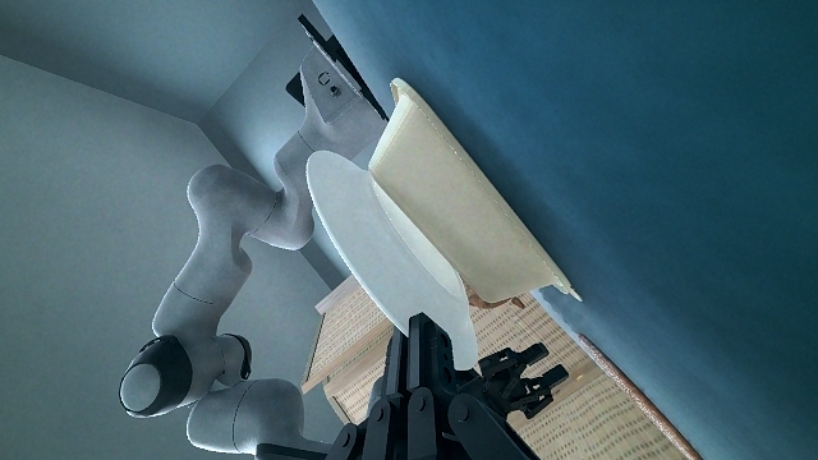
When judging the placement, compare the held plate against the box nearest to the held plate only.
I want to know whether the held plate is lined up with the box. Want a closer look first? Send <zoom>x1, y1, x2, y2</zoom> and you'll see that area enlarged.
<zoom>320, 160, 540, 380</zoom>
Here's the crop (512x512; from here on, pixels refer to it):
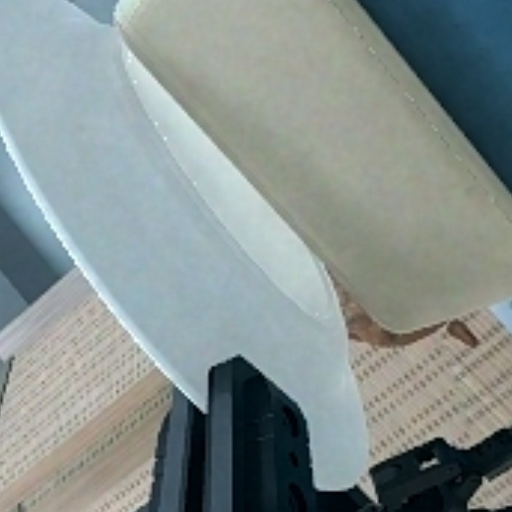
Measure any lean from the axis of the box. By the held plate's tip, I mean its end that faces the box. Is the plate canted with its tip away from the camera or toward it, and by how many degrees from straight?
Tip toward the camera, 2.8°
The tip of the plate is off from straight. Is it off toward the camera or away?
toward
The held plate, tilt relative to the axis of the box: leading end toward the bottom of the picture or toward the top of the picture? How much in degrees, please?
3.7° down
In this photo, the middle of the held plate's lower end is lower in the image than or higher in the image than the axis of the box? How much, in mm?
1 mm higher
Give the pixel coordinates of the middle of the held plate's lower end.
(237, 175)
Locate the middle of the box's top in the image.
(251, 166)
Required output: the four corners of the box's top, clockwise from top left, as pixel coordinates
(106, 27), (138, 24), (343, 254), (395, 346)
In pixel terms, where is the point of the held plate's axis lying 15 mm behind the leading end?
(205, 198)
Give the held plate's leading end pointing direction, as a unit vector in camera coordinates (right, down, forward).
[0.78, -0.59, -0.21]
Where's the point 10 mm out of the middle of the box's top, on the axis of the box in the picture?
(231, 184)
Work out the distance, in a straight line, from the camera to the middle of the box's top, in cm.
22.0 cm
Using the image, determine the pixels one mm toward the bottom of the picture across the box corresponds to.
2.8
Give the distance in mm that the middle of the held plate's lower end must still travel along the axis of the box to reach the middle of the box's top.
6 mm
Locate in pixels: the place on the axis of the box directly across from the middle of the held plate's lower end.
(239, 177)
